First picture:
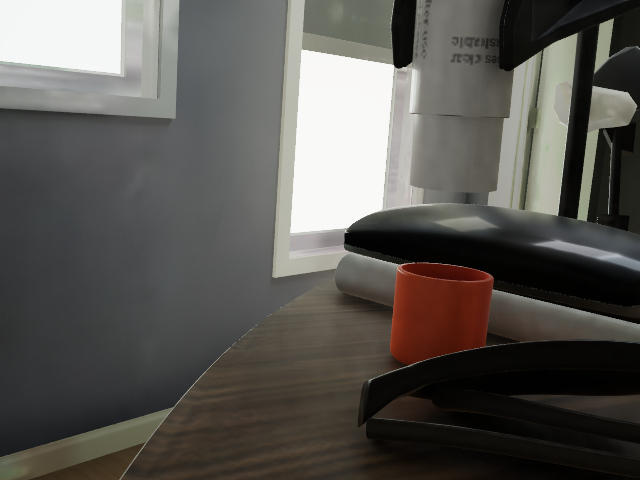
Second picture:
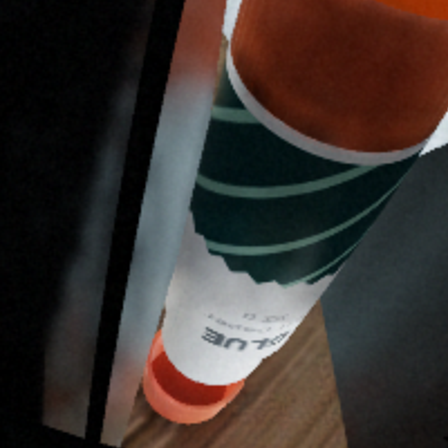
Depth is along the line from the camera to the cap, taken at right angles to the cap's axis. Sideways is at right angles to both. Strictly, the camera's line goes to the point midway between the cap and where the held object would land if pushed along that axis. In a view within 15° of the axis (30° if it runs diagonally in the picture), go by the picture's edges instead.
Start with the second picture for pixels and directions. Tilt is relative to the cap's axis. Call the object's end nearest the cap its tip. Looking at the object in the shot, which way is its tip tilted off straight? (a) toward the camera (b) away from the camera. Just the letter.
a
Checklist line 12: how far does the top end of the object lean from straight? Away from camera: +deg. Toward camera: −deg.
3.7°
